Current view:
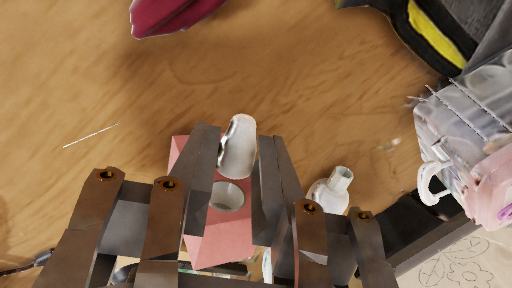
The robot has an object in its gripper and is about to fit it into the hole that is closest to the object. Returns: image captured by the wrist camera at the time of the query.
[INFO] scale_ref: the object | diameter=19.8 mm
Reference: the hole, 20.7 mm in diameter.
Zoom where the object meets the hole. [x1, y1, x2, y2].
[150, 80, 300, 230]
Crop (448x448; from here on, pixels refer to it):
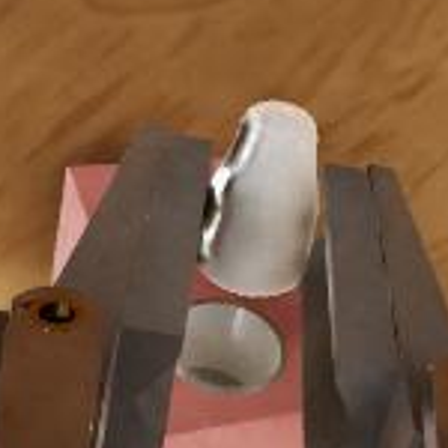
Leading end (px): (247,266)
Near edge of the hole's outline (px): (212,387)
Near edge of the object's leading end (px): (237,299)
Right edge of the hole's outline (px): (280,360)
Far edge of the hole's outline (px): (236,305)
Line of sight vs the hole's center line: 44 degrees
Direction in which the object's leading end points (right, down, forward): [-0.24, 0.83, 0.50]
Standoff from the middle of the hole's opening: 17 mm
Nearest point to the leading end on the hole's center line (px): (244,278)
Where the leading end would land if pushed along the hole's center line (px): (227,331)

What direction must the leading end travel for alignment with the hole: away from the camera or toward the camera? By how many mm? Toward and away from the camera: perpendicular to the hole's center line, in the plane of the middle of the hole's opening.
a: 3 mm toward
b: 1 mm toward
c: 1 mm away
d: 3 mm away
a

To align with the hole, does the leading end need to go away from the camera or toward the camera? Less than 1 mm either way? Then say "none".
Toward

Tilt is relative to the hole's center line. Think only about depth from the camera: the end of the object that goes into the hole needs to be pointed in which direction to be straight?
Away from the camera

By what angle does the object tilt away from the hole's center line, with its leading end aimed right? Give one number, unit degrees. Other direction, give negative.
2
